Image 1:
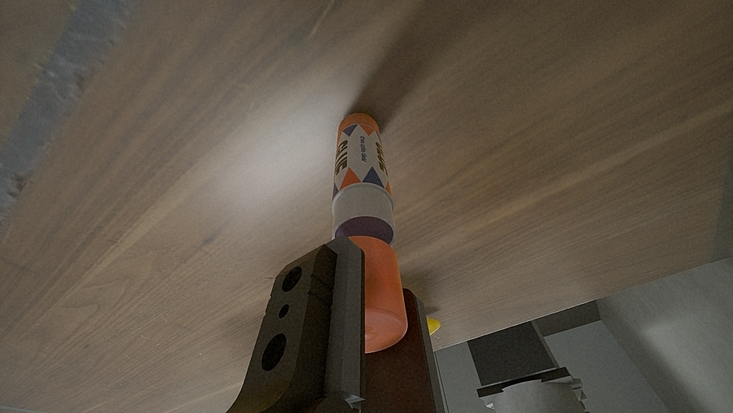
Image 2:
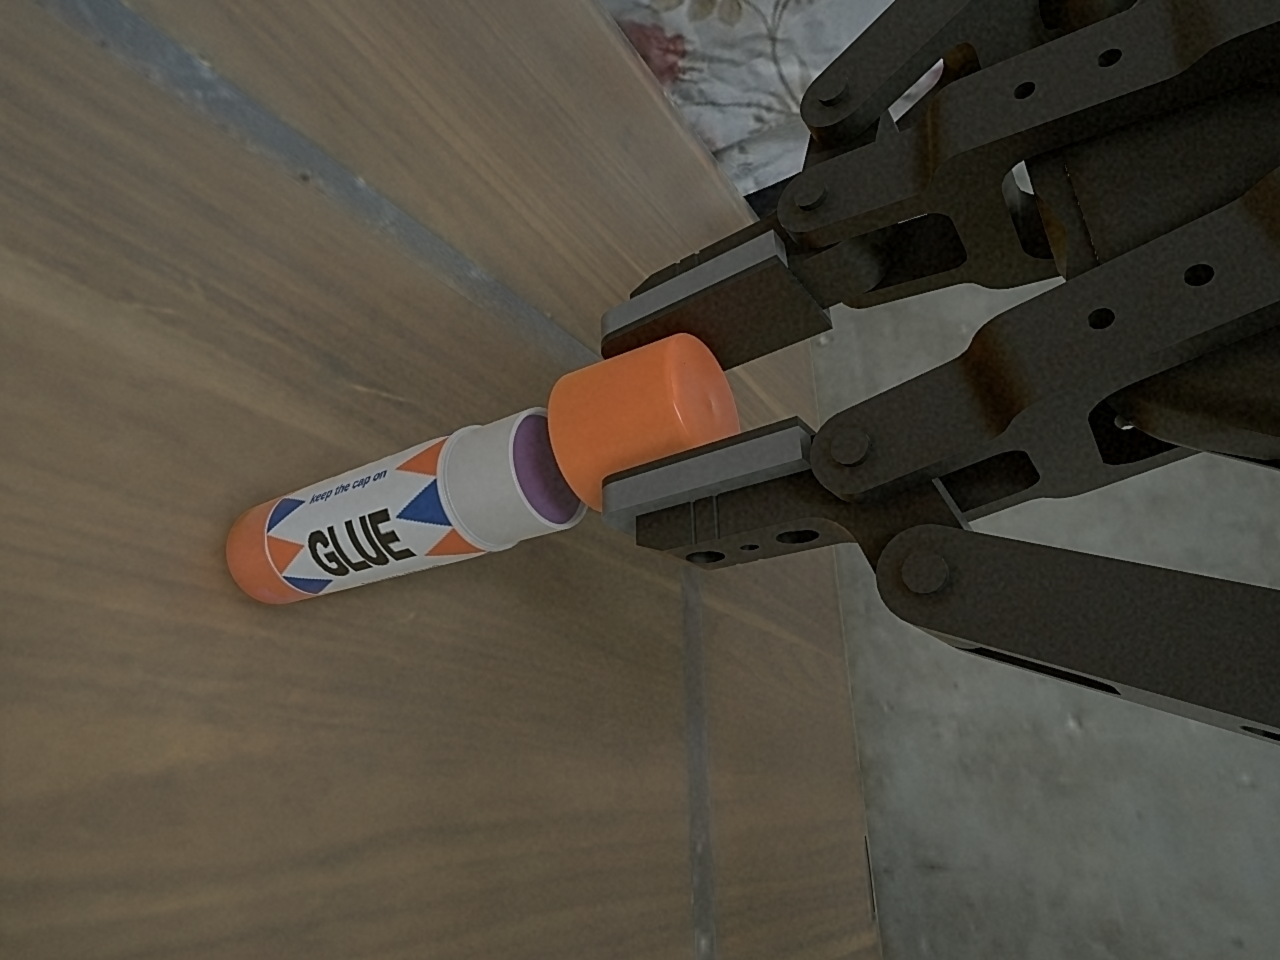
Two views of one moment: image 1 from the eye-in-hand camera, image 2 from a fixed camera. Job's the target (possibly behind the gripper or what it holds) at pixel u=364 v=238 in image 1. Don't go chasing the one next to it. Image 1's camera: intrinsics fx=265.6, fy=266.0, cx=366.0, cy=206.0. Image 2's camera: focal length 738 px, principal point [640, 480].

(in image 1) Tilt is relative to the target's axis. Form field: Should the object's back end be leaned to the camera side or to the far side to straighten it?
The back end should be leaned 1.9° to the far side.
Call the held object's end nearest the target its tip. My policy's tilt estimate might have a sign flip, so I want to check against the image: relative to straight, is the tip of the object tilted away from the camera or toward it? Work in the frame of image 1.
The tip is tilted away from the camera.
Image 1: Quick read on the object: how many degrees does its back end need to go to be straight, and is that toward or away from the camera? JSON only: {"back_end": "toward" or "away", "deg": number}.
{"back_end": "away", "deg": 1.9}
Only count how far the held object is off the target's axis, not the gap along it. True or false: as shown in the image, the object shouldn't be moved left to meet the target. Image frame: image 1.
True
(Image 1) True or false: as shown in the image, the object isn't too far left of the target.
False
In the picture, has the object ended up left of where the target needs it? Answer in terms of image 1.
Yes
